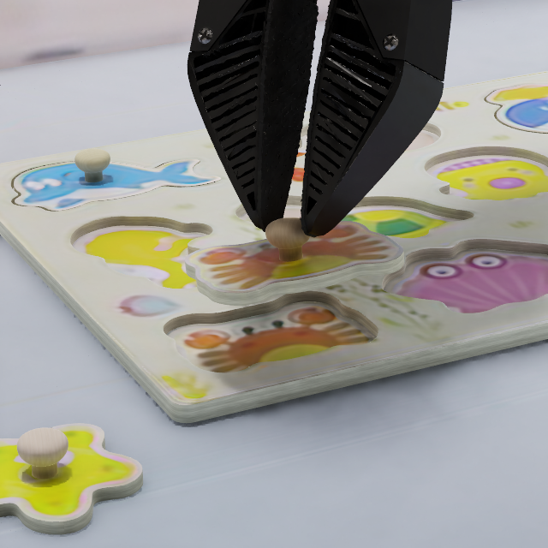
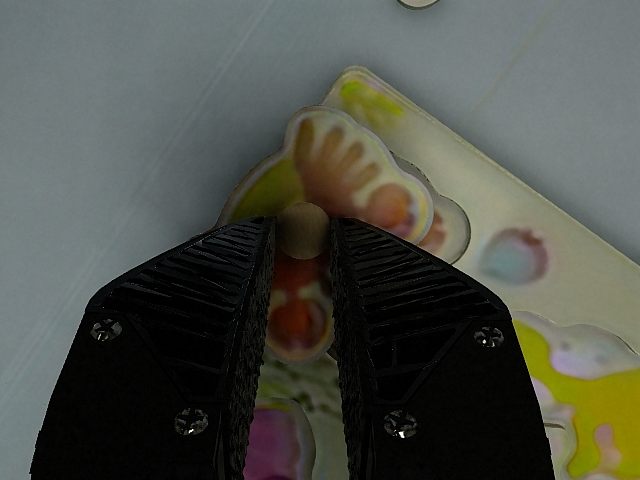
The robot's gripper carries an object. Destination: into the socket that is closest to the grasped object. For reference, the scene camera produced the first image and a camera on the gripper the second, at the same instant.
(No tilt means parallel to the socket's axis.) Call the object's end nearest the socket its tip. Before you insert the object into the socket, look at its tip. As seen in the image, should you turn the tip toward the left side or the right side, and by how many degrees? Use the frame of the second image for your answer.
The right side, 5 degrees

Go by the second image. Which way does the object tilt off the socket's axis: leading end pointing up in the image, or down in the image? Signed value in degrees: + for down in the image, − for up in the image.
-1

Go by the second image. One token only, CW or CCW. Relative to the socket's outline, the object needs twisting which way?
CCW

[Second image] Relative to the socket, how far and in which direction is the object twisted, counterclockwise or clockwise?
It's twisted 3° clockwise.

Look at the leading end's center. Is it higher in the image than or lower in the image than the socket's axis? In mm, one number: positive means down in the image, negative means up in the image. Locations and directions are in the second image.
-8.1

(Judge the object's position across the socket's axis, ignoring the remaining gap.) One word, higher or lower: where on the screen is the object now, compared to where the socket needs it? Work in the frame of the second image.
higher
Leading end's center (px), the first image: [292, 267]
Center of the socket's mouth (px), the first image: [269, 329]
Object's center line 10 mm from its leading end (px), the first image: [289, 234]
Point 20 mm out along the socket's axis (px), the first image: [267, 268]
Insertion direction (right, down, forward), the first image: [0.03, 0.92, 0.39]
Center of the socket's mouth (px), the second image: [361, 259]
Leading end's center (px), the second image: [307, 236]
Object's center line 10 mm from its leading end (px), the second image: [308, 239]
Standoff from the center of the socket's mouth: 25.7 mm
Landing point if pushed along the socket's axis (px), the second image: [314, 231]
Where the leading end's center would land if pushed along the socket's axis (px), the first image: [294, 347]

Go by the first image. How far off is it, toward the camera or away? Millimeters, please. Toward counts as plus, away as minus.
+13.6 mm

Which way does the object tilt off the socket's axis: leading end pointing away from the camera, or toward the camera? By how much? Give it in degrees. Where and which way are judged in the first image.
Toward, 3°

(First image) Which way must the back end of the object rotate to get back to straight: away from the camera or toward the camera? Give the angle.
Toward the camera, 3°
